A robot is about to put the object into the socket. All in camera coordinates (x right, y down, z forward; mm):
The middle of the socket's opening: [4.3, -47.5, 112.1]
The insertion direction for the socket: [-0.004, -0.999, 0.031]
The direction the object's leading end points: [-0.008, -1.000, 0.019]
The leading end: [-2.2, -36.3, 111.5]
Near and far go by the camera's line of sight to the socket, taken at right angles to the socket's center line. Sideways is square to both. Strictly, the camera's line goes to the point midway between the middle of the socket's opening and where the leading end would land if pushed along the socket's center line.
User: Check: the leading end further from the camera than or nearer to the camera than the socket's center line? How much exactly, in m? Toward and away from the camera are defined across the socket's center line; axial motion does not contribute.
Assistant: 0.000 m

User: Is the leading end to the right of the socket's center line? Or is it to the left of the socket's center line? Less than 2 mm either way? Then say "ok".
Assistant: left

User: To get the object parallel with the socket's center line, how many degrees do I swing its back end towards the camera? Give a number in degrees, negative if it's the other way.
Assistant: 1
